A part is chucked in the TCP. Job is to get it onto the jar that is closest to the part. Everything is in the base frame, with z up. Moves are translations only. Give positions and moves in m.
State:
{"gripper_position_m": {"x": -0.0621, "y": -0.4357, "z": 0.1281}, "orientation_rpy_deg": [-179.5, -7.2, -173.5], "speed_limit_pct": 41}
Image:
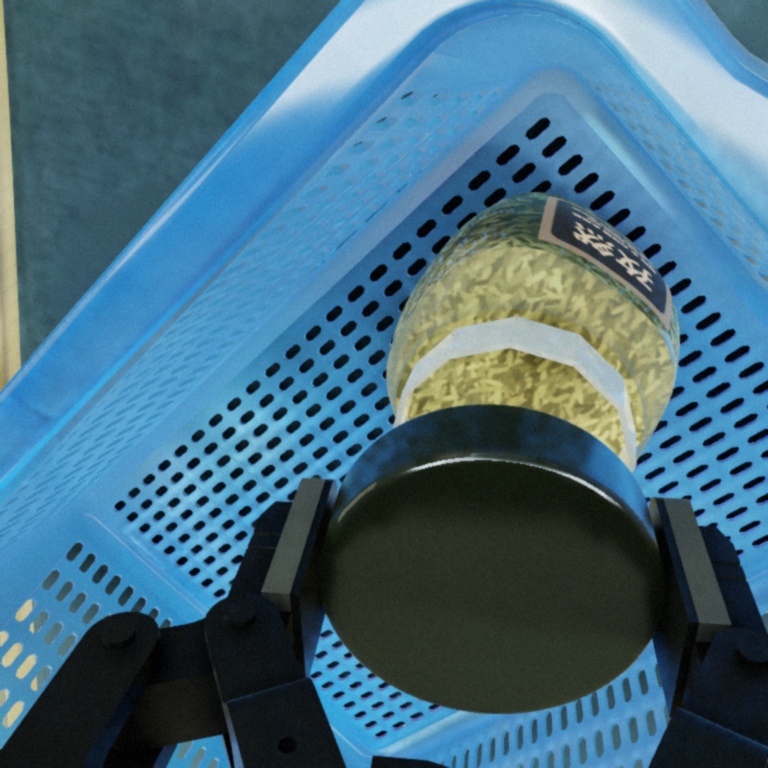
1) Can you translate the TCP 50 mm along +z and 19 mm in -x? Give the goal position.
{"x": -0.0811, "y": -0.4357, "z": 0.1781}
